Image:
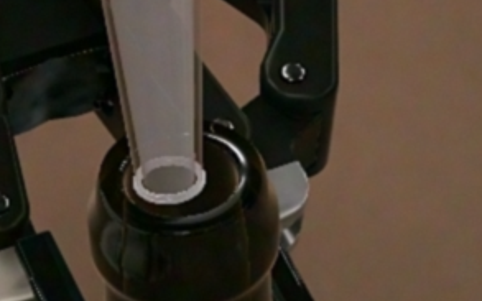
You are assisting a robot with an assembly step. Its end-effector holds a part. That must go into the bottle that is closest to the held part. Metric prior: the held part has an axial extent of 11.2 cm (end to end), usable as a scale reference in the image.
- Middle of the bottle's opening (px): x=180, y=173
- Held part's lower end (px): x=169, y=183
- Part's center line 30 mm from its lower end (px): x=155, y=35
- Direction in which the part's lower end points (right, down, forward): [0.08, 0.83, 0.55]
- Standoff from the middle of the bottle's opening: 4.0 mm
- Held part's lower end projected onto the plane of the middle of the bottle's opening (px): x=170, y=201

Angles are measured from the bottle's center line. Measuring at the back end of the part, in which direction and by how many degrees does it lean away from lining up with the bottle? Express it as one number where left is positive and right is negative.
+2.0°

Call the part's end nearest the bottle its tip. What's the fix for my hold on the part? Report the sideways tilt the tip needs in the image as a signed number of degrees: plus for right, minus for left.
-2.0°

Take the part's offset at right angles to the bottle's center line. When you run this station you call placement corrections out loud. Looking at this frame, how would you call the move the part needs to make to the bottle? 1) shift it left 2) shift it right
2

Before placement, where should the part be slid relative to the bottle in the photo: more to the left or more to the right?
It should be slid more to the right.

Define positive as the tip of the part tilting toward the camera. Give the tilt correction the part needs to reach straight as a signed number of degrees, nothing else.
-7.3

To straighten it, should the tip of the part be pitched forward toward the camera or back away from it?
The tip should be pitched back away from the camera.

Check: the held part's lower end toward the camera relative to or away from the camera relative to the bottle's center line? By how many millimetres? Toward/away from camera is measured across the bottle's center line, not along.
Toward, 6.5 mm

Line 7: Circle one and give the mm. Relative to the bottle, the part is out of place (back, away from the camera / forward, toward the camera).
Forward, toward the camera, 6.5 mm
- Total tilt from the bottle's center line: 7.6 deg
